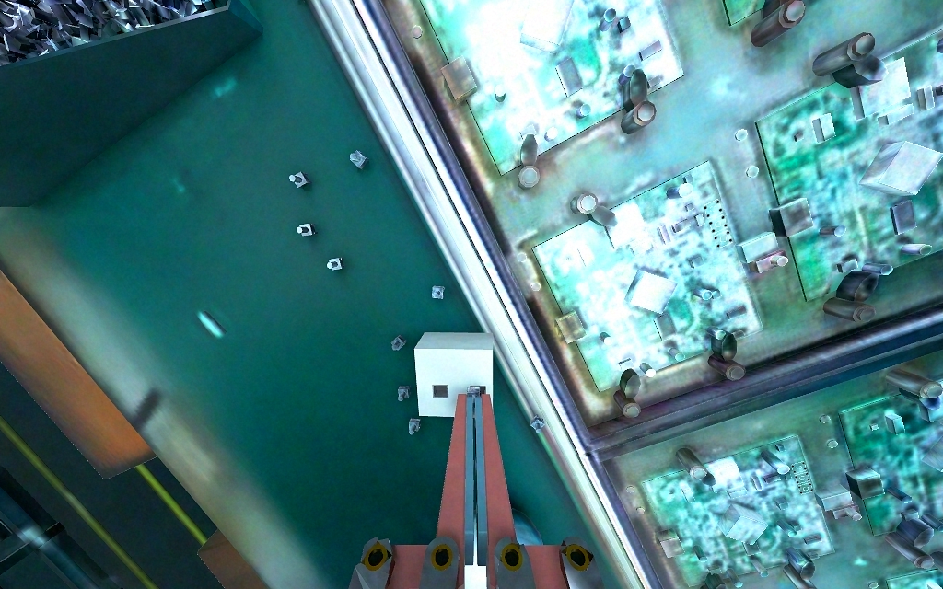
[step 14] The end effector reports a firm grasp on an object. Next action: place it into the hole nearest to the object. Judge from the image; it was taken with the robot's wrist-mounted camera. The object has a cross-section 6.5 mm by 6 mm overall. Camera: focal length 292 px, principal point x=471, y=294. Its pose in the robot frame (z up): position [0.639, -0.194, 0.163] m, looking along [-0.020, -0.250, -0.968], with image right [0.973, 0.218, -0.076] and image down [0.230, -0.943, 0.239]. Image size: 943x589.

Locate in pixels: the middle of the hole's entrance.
x=478, y=392
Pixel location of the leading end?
x=474, y=389
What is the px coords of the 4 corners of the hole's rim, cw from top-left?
x=470, y=386, x=484, y=386, x=485, y=398, x=471, y=397
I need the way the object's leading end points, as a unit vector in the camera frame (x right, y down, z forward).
[0.02, -0.42, 0.91]
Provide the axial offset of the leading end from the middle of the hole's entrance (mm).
1.9 mm
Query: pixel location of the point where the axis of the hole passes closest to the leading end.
x=477, y=394
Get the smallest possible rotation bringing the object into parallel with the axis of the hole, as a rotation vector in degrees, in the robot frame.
[-10, -5, 0]
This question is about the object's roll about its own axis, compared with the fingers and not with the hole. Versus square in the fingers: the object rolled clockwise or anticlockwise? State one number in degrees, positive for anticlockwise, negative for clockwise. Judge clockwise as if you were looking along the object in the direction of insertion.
7
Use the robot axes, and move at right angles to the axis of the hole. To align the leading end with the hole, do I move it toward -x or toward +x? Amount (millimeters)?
+x, 2.4 mm
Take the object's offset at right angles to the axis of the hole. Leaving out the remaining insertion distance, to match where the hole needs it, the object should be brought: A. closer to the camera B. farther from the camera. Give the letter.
B
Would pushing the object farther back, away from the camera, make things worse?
No
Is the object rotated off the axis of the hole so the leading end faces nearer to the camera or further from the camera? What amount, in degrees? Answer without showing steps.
nearer, 11°
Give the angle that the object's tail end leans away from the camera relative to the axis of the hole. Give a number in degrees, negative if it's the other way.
11
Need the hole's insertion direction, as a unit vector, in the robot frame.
[0.00, 0.00, -1.00]
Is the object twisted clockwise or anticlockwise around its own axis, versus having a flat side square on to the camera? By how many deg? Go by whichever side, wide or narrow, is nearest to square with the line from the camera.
anticlockwise, 8°
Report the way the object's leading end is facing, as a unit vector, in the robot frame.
[-0.09, 0.18, -0.98]
